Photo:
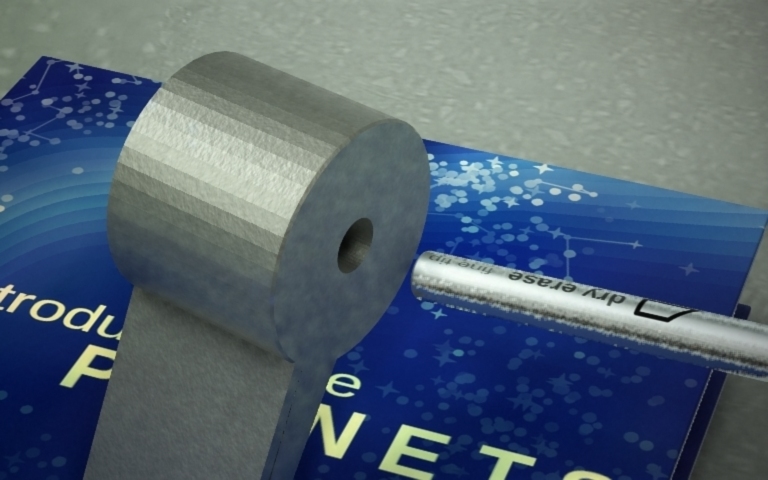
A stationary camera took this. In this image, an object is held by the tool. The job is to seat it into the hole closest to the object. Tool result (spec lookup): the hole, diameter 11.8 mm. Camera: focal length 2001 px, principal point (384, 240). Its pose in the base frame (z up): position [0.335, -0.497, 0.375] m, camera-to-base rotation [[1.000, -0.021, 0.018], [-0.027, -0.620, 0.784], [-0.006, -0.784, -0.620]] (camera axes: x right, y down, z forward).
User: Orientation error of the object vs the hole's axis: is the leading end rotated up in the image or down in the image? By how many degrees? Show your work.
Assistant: Leading end at (422, 274)
50 mm back along its center line: (657, 328)
If it were straight, that would be at (647, 376)
The difference has a component of 47.6 px up in the image
At about 5.53 px/mm, that's 47.6 / 5.53 = 8.6 mm
Its rear end leans asin(8.6 / 50) = 10° that way, so its leading end points down in the image
Answer: Down, 10°
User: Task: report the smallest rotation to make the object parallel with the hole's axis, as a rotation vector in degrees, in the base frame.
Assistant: [6, 8, -4]
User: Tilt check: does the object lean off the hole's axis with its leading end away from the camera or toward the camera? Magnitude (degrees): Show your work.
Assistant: If it were straight, the object would be seen about 64° from end-on
It's seen about 60° from end-on
Its rear end leans 64 - 60 = 4° toward the camera, so its leading end points away from the camera
Answer: Away, 4°
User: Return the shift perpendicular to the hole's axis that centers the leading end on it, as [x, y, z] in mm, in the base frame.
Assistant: [-0.4, -0.5, 0.3]
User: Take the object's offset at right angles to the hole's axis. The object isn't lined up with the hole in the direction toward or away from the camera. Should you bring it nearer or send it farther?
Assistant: Nearer
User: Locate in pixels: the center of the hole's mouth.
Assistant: (355, 245)
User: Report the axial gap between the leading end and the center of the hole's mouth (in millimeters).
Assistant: 15.6 mm
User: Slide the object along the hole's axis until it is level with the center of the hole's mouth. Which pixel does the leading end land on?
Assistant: (357, 245)
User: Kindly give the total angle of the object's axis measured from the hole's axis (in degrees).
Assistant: 11°
